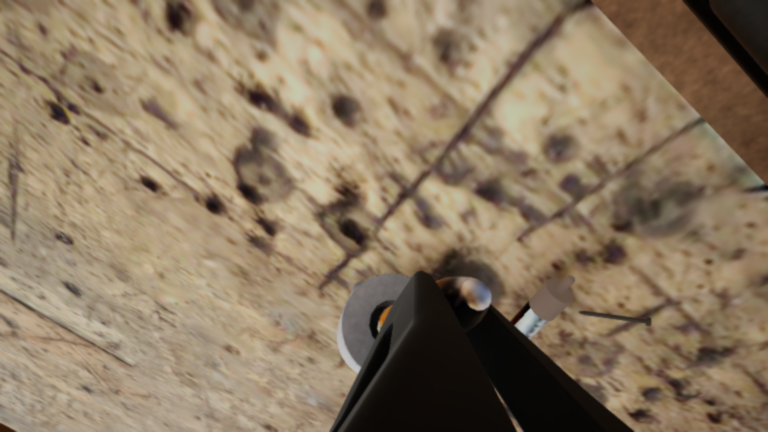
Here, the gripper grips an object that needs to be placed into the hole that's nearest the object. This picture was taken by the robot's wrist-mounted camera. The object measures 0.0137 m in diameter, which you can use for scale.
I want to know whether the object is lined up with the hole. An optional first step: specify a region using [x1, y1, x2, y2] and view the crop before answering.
[340, 280, 490, 430]
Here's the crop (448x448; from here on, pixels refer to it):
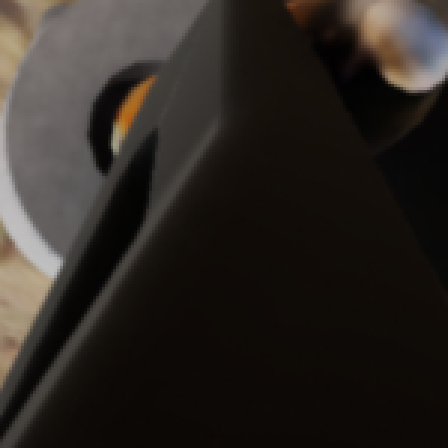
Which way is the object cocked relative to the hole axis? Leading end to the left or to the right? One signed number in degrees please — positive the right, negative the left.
-9
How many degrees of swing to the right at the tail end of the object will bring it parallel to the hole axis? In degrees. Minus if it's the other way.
-9
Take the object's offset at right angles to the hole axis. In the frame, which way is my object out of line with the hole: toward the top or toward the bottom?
bottom
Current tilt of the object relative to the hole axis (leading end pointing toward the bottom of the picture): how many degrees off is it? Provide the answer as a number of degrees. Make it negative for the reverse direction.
1
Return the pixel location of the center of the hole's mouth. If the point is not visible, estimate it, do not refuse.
(159, 131)
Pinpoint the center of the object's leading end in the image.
(174, 141)
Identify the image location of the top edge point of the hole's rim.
(158, 58)
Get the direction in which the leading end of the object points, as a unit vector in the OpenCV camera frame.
[-0.30, 0.37, 0.88]
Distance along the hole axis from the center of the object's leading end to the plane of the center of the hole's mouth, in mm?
Can't tell exactly from nearly end-on: probably 0 to 11 mm. A look from the side would settle it.
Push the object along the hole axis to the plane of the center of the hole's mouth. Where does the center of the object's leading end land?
(165, 147)
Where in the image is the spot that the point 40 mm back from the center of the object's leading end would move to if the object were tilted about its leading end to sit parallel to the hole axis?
(280, 79)
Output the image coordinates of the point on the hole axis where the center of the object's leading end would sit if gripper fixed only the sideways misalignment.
(168, 125)
